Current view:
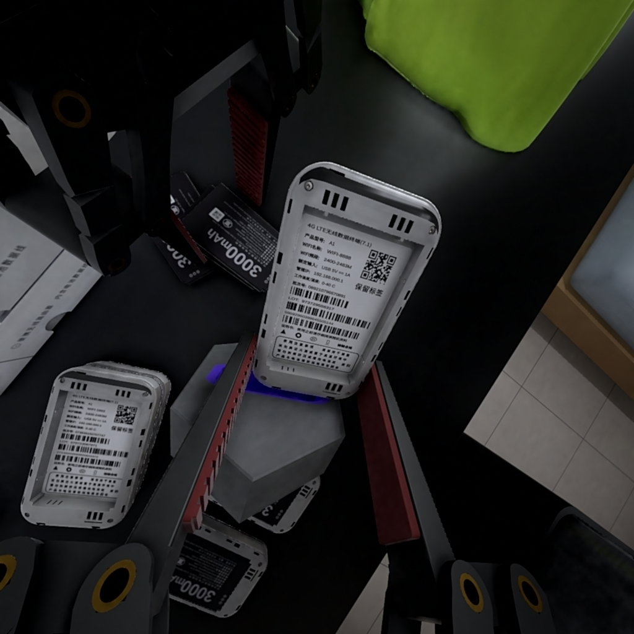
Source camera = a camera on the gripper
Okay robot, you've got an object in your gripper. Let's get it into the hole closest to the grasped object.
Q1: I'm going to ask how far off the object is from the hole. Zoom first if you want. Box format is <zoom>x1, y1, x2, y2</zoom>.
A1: <zoom>120, 150, 480, 510</zoom>
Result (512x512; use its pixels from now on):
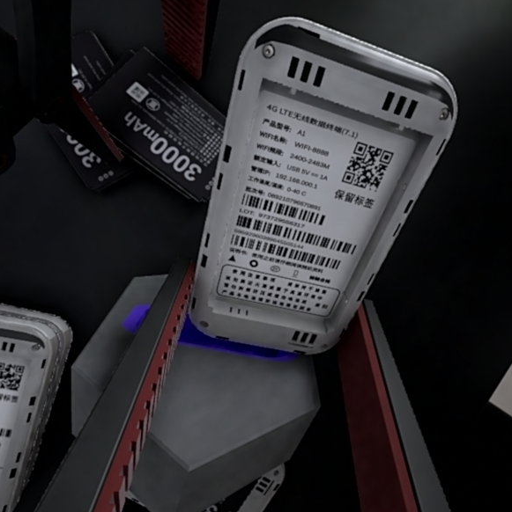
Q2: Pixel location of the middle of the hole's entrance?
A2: (216, 333)
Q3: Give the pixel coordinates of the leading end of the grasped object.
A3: (260, 338)
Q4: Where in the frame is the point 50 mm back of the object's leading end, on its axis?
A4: (297, 238)
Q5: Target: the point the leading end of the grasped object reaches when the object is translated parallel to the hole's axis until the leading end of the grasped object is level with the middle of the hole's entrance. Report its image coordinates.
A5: (258, 345)
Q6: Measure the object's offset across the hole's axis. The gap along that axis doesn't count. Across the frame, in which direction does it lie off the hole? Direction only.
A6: right
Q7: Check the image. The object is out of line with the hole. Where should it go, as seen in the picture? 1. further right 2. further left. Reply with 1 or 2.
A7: 2
